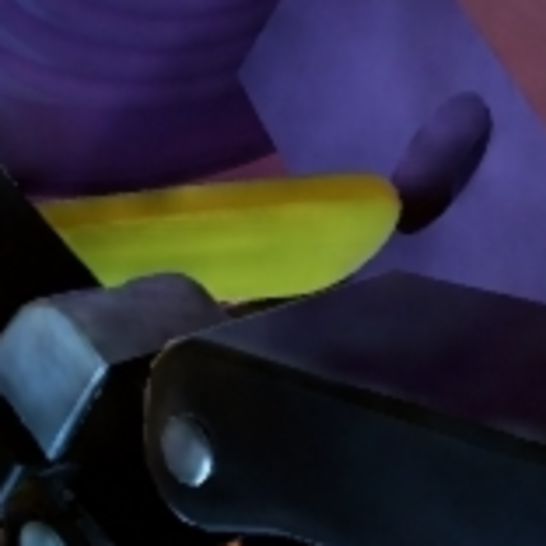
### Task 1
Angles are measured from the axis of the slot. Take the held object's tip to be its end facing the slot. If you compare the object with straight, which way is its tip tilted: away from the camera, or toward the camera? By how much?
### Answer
Away from the camera, 6 degrees

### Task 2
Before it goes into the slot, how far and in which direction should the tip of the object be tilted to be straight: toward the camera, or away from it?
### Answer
6° toward the camera

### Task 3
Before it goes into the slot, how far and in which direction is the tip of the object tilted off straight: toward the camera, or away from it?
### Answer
6° away from the camera

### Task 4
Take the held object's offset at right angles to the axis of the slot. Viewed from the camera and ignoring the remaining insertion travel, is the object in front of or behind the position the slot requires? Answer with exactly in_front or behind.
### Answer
behind

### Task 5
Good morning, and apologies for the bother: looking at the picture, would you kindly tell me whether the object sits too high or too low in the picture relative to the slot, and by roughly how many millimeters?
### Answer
Too low, by 9.6 mm

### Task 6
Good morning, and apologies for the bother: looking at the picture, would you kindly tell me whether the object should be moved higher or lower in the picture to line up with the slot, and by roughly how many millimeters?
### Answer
Higher, by 9.6 mm

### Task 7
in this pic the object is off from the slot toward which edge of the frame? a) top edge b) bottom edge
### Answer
b
